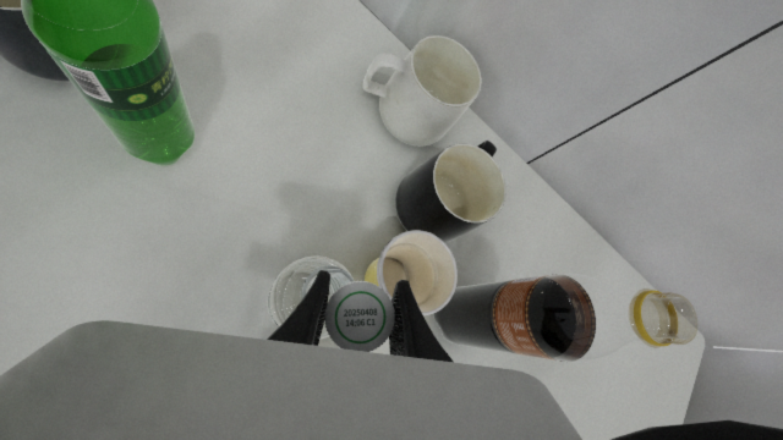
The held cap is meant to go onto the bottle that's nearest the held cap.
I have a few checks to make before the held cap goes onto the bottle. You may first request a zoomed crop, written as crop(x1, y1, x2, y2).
crop(290, 200, 450, 360)
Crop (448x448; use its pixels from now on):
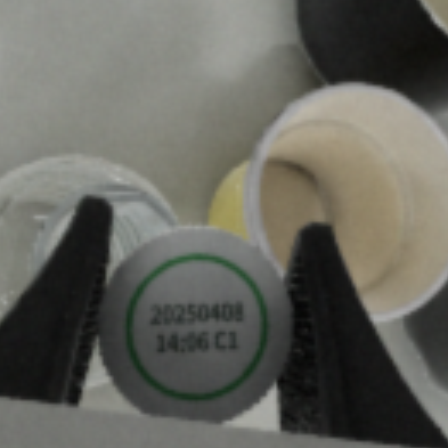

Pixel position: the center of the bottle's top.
[124, 255]

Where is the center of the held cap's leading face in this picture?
[193, 318]

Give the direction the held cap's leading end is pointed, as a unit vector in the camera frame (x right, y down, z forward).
[-0.13, 0.17, 0.98]

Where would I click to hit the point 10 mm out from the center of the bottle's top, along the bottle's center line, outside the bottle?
[135, 252]

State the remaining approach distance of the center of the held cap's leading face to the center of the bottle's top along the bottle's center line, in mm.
Can't tell exactly when looking along the axis: probably 14 to 36 mm. A side view would help.

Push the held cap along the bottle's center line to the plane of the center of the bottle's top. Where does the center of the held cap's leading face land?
[152, 318]

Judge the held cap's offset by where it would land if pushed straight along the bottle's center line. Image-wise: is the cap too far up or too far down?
Too far down

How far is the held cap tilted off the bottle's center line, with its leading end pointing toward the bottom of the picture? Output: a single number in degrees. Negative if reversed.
-5

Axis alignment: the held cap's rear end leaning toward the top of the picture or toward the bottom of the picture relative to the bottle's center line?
down
